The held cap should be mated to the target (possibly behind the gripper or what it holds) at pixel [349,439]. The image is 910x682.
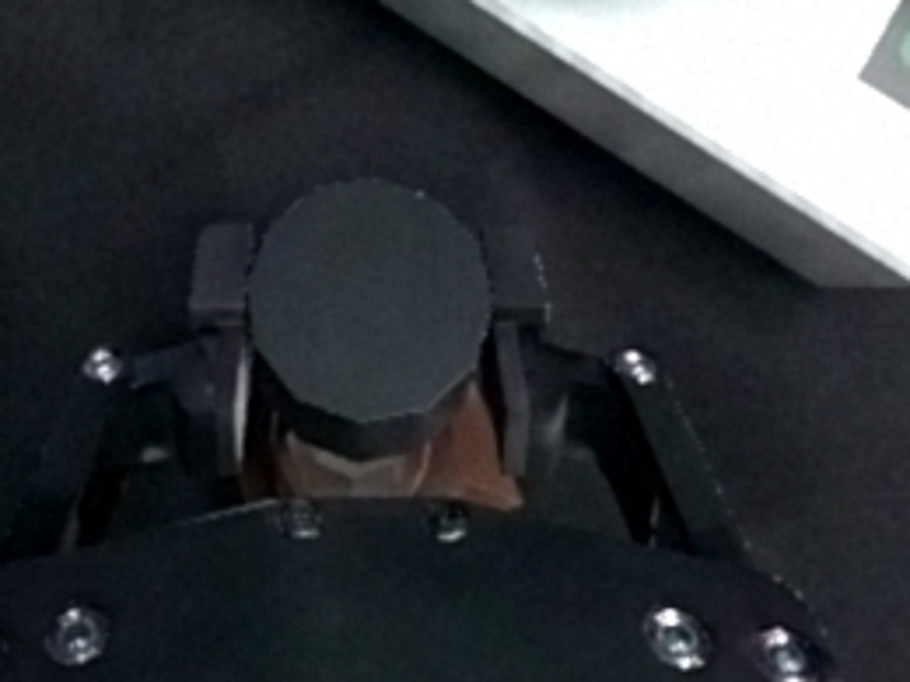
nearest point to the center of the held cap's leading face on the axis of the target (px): (347, 449)
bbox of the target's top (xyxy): [273, 358, 426, 524]
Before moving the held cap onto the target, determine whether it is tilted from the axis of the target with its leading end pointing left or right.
left
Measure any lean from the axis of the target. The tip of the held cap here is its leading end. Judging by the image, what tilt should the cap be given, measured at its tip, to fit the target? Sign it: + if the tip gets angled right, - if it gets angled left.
3°
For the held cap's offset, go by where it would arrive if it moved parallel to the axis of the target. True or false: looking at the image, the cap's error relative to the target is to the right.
True
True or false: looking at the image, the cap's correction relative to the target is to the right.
False
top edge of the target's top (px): (349, 357)
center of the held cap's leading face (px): (364, 343)
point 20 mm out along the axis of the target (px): (345, 456)
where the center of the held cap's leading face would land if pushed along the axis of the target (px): (366, 340)
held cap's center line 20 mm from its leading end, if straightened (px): (362, 350)
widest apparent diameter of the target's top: 166 px
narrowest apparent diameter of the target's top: 152 px
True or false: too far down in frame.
False
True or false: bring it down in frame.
True
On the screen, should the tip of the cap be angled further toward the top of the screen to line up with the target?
Yes
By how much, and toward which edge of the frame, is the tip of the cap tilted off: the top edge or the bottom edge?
20° toward the bottom edge
